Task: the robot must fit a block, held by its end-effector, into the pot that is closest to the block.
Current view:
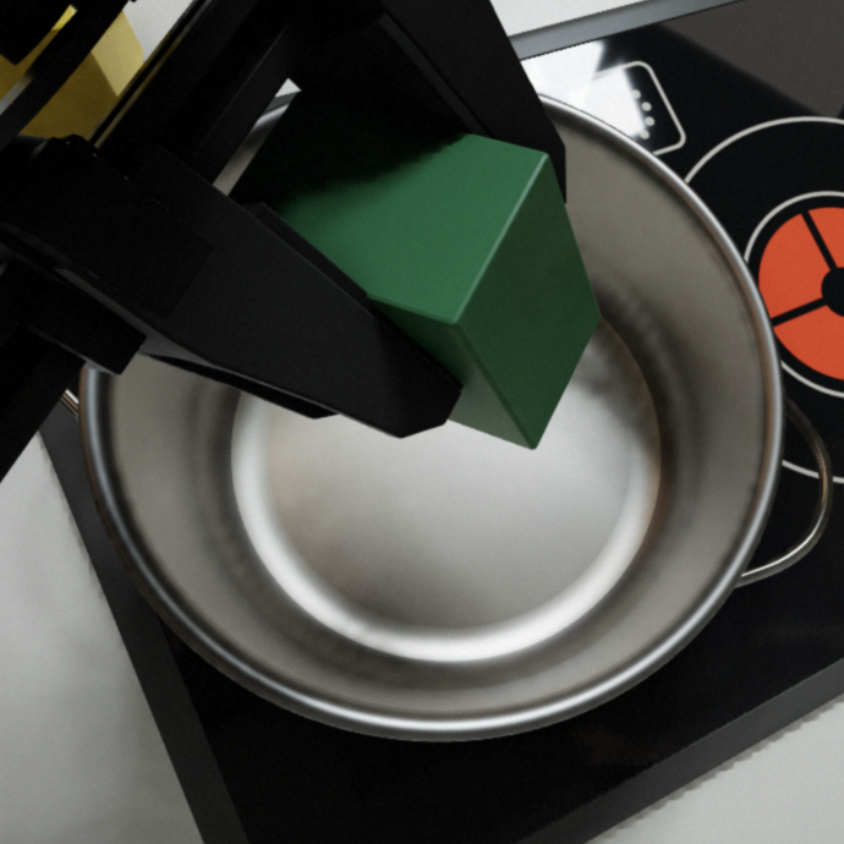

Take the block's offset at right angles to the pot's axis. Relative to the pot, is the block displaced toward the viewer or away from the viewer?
Away from the viewer
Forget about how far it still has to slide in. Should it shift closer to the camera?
Yes
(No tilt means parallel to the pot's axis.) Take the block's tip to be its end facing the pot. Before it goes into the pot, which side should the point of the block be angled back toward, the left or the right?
It should be angled back toward the left.
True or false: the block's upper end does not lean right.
true
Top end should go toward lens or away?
toward
